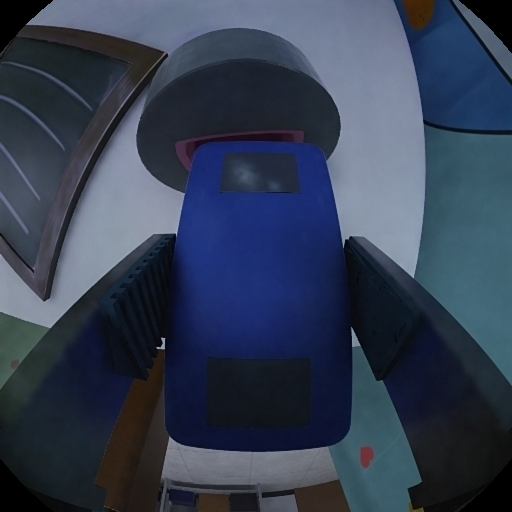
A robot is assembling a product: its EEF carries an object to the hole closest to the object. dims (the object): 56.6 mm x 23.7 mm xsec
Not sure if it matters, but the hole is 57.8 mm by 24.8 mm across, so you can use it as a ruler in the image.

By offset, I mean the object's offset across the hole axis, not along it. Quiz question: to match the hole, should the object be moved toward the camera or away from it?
Away from it
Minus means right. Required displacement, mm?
8.7 mm
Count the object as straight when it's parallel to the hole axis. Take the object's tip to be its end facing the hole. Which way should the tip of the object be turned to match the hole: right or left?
Left
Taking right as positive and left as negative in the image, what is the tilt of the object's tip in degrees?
7°
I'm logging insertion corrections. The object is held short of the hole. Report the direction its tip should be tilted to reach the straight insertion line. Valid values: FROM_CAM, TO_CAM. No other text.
TO_CAM
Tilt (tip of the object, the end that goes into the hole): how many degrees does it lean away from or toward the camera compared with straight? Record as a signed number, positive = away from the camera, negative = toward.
8°
